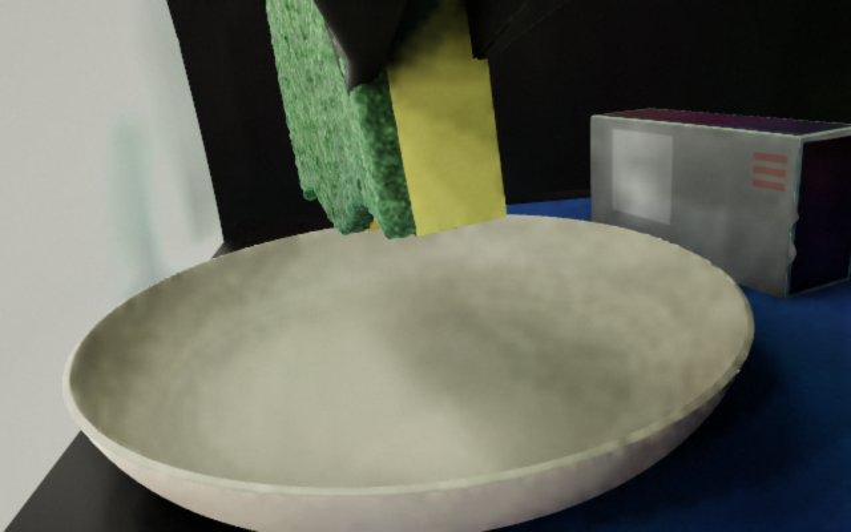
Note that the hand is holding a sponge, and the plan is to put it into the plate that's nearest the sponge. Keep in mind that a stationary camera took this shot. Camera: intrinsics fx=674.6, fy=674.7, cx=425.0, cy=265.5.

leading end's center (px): [388, 225]
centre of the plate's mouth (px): [406, 296]
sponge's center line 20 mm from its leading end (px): [375, 157]
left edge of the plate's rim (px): [96, 325]
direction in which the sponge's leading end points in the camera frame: [0.17, 0.95, 0.25]
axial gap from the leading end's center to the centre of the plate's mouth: 25.9 mm
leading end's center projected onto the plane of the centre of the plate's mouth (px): [396, 308]
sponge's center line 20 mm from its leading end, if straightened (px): [381, 157]
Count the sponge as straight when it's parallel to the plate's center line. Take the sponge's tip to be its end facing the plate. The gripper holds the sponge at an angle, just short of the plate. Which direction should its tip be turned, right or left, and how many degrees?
Left, 5 degrees
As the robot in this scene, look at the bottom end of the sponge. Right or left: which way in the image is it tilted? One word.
right
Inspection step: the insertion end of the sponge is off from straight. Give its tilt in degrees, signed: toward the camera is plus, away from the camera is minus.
4°
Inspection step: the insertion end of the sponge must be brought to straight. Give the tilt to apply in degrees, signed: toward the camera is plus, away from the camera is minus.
-4°
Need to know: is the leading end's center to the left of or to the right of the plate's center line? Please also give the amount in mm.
left, 3.6 mm
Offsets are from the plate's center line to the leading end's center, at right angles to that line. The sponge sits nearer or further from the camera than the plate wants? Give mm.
Nearer, 9.3 mm.
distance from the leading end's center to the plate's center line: 10.0 mm
